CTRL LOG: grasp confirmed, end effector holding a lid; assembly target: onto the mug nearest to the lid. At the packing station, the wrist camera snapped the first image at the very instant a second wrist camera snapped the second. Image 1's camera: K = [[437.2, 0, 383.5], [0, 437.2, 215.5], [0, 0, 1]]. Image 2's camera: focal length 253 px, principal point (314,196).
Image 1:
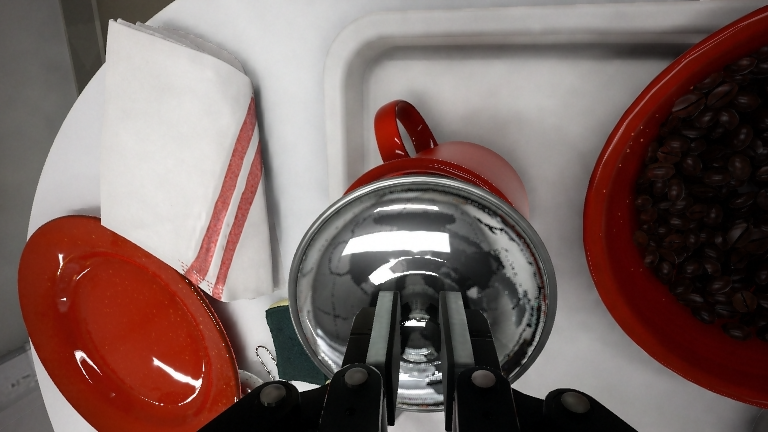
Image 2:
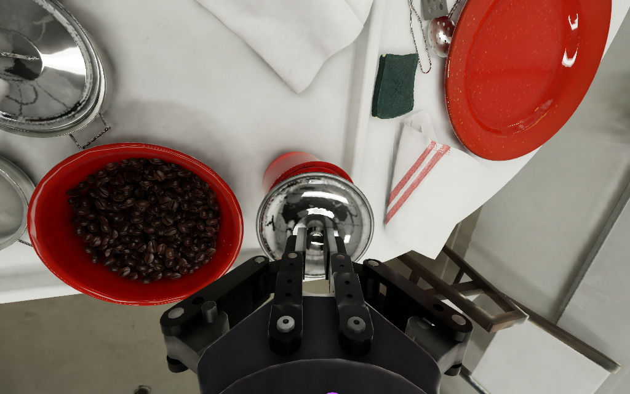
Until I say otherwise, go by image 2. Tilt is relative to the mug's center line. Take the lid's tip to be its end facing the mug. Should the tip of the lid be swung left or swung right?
It should be swung left.
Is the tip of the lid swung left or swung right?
It's swung right.
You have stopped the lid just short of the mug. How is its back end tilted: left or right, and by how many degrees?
Left, 16°
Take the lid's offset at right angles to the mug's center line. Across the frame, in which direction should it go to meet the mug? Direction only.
right
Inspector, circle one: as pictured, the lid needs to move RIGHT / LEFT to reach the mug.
Right
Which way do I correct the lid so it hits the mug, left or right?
right
